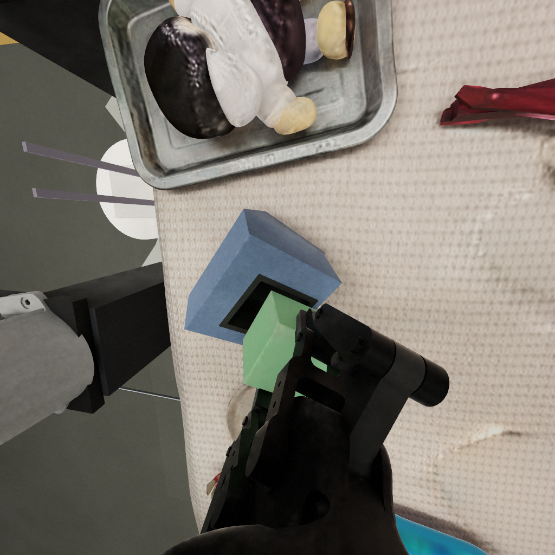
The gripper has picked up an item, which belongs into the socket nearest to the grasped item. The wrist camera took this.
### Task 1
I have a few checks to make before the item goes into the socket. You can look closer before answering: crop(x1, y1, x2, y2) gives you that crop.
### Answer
crop(190, 230, 360, 400)
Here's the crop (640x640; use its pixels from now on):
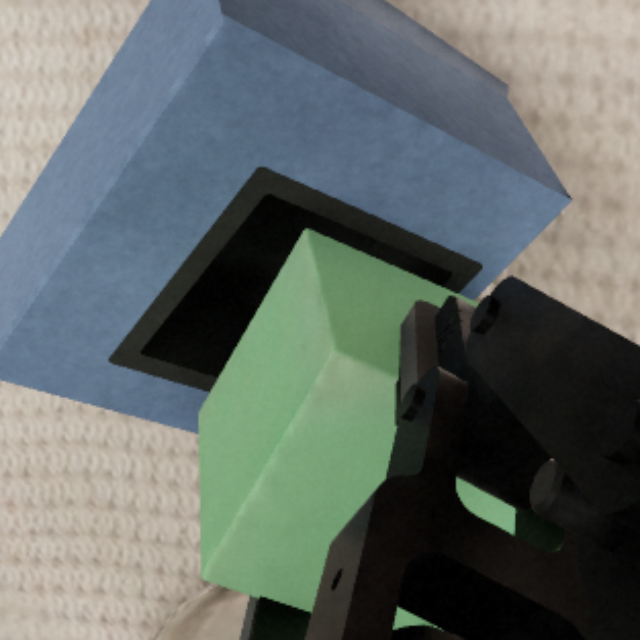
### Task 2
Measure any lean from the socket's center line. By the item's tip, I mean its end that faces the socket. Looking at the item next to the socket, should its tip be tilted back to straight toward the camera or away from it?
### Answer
Its tip should be tilted back toward the camera.
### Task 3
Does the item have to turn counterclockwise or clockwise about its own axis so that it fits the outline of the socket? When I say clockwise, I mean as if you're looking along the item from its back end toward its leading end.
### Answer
Clockwise
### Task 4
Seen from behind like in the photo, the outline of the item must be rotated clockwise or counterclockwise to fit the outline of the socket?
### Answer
clockwise
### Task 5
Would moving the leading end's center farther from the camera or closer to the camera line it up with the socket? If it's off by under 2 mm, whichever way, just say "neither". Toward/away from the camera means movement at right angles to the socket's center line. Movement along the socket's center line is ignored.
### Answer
Closer
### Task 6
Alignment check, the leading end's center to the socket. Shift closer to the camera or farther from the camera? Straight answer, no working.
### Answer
Closer
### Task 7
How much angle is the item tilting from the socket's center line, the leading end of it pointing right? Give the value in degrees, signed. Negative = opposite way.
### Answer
1
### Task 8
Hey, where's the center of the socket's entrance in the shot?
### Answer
(298, 313)
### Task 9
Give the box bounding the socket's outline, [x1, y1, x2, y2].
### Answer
[138, 191, 454, 410]
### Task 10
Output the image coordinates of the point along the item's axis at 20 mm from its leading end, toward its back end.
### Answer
(365, 417)
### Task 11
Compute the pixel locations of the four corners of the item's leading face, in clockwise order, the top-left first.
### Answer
(304, 223), (505, 313), (392, 485), (197, 412)
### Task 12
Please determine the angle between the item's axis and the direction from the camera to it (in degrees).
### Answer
33
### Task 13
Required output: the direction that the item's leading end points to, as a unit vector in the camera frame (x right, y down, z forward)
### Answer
[-0.12, -0.36, 0.93]
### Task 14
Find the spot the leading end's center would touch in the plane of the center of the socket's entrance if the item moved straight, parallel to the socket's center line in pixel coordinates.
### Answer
(340, 323)
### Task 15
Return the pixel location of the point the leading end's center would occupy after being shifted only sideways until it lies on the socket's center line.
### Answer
(307, 352)
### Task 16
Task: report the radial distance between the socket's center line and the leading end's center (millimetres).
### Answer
11
